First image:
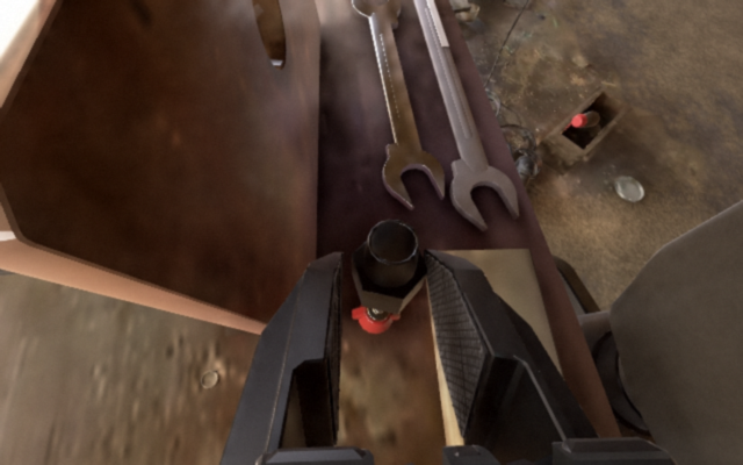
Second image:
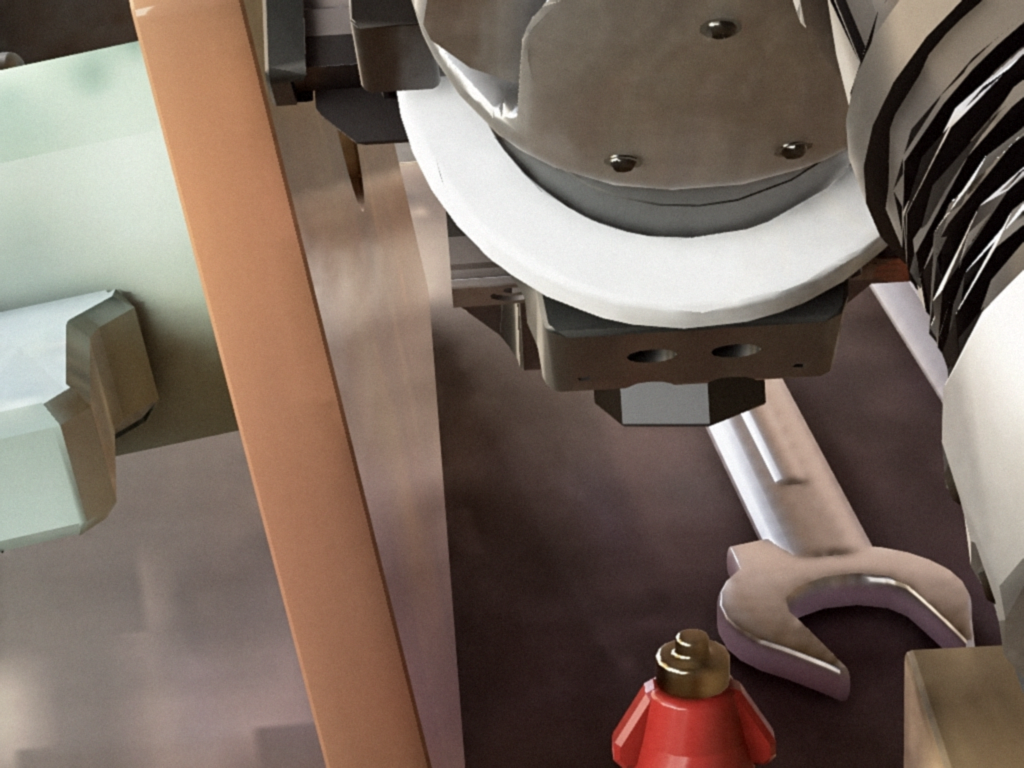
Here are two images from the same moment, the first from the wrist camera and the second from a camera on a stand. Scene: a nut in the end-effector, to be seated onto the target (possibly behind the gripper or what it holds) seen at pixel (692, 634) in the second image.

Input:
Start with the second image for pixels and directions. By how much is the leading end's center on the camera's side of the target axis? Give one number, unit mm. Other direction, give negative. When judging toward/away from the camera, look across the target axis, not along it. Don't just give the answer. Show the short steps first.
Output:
Leading end at (679, 405), target at (692, 634)
Gap along the axis ≈ 35.8 mm
Pushed straight on, it lands at (683, 627)
Its miss has a component of 7.3 px away from the camera
Scale that way ≈ 3.09 px/mm
Offset = 7.3 / 3.09 = 2.4 mm
=> -2.4
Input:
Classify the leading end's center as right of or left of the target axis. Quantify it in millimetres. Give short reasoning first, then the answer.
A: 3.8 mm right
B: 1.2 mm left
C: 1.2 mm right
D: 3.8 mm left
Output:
Leading end at (679, 405), target at (692, 634)
Gap along the axis ≈ 35.8 mm
Pushed straight on, it lands at (683, 627)
Its miss has a component of 8.4 px left
Scale that way ≈ 6.81 px/mm
Offset = 8.4 / 6.81 = 1.2 mm
=> B
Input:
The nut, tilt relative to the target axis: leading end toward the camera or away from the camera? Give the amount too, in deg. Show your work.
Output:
Leading end at (679, 405)
10 mm back along its center line: (676, 338)
If it were straight, that would be at (678, 340)
The difference has a component of 3.3 px away from the camera
At about 2.7 px/mm, that's 3.3 / 2.7 = 1.2 mm
Its tail end leans asin(1.2 / 10) = 7° that way, so its leading end points toward the camera
=> Toward, 7°
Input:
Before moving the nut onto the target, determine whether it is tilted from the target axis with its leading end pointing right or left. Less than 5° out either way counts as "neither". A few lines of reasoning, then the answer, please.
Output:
Leading end at (679, 405)
10 mm back along its center line: (676, 338)
If it were straight, that would be at (678, 340)
The difference has a component of 2.9 px left
At about 7.02 px/mm, that's 2.9 / 7.02 = 0.4 mm
Its tail end leans asin(0.4 / 10) = 2° that way, so its leading end points right
=> neither
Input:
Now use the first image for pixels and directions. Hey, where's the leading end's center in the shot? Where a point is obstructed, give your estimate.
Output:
(385, 281)
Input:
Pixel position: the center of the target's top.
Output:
(379, 307)
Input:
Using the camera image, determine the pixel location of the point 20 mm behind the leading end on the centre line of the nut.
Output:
(390, 256)
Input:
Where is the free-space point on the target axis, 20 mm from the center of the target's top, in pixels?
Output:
(384, 297)
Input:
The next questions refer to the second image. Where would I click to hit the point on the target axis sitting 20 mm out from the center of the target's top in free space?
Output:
(690, 511)
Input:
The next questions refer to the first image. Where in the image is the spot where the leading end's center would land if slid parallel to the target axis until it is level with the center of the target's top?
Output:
(376, 301)
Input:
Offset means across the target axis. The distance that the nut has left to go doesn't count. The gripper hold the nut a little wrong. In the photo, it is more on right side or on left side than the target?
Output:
Left side
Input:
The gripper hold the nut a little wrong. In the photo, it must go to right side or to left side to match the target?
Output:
Right side
